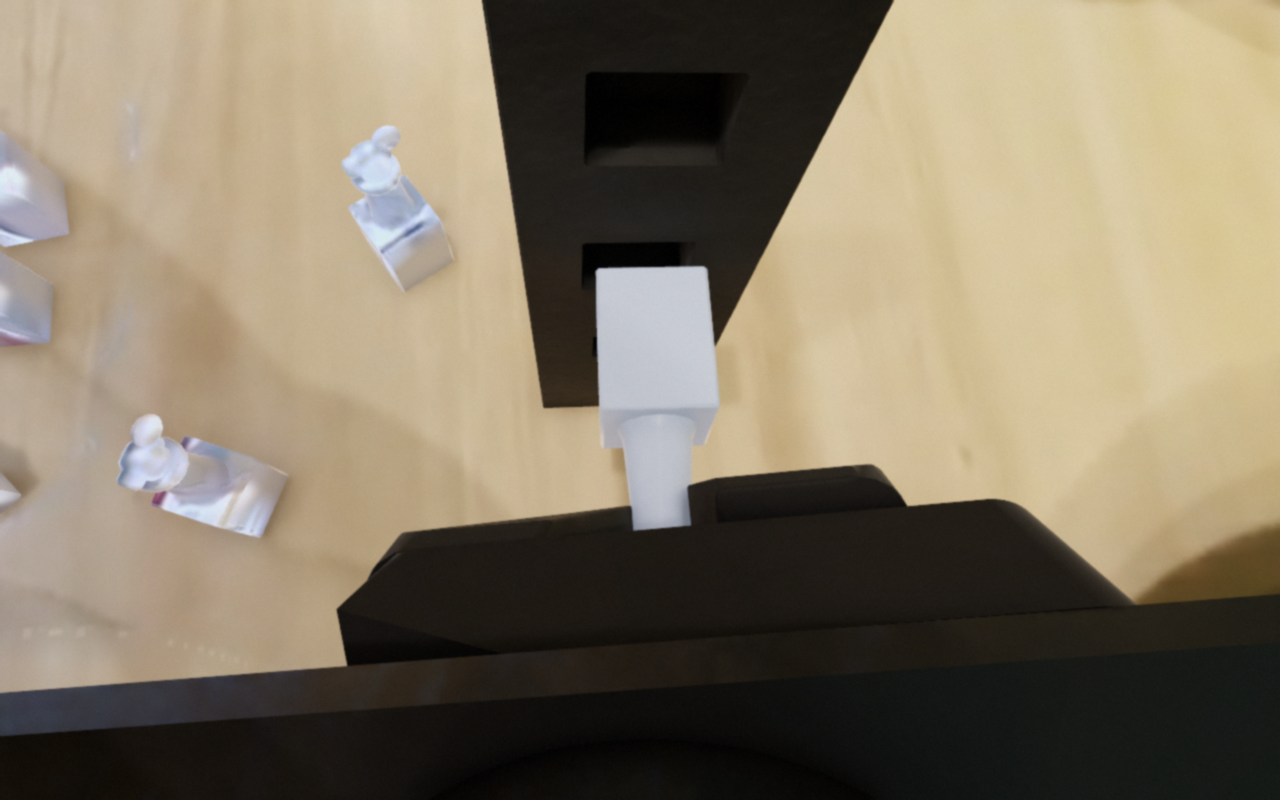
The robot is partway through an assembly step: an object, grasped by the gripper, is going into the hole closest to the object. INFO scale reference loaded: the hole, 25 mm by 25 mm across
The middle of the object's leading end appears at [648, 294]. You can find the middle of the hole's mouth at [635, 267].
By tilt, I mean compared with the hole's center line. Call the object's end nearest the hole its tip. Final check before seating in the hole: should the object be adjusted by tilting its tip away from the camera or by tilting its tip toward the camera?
It should be adjusted by tilting its tip 7° toward the camera.
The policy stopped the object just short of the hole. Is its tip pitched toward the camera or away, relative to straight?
Its tip is pitched away from the camera.
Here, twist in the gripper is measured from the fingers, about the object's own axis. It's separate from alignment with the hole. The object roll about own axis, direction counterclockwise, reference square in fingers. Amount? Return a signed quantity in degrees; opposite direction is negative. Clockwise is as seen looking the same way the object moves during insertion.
-8
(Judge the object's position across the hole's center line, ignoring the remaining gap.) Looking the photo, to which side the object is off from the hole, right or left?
Right
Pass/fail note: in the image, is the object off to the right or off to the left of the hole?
Off to the right
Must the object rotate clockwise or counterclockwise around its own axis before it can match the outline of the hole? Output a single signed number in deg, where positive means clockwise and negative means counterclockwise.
2
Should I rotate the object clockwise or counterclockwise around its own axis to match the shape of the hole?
clockwise
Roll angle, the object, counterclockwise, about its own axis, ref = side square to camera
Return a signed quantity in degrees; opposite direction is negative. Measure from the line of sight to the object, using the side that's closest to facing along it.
-5
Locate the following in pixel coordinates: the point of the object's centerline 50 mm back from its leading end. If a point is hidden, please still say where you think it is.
[661, 507]
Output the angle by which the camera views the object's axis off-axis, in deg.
59°
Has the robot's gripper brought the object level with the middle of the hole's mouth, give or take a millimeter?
no
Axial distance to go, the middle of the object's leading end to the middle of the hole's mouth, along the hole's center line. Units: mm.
8 mm
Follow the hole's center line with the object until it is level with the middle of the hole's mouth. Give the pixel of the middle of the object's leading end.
[646, 263]
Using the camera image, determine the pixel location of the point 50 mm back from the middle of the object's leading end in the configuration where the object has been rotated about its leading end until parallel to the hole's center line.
[662, 513]
